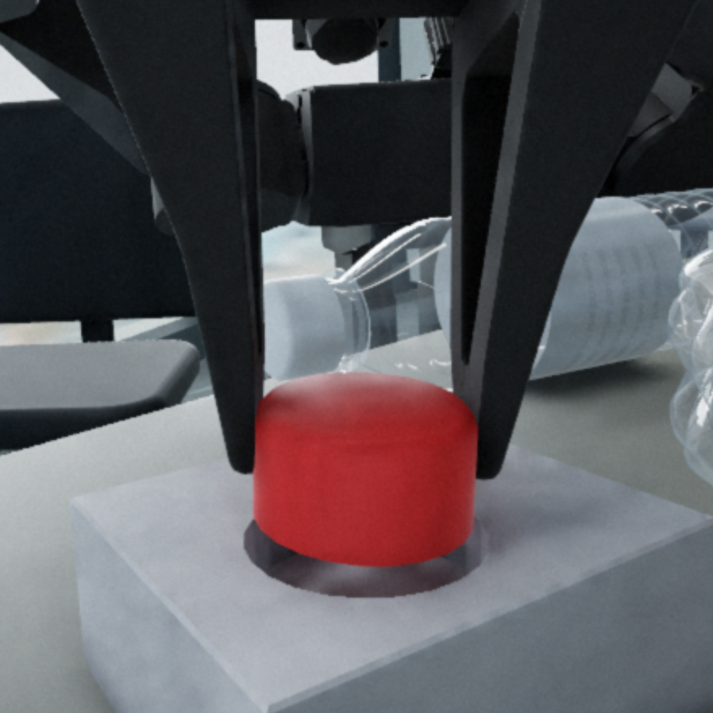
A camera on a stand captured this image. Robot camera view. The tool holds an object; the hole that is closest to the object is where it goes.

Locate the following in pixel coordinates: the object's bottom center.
(361, 510)

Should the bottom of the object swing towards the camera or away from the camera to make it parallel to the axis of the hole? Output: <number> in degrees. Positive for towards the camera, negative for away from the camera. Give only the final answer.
+1

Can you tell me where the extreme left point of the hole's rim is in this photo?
(243, 534)

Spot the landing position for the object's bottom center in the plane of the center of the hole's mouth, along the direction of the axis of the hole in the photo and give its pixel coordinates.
(362, 532)

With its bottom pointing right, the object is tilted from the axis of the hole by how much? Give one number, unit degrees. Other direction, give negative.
-4

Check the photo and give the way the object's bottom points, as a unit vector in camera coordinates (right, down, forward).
[0.00, 0.98, 0.18]

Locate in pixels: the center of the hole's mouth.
(363, 534)

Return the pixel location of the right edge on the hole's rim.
(488, 534)

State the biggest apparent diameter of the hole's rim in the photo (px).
246 px

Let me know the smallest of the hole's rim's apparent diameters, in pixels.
112 px
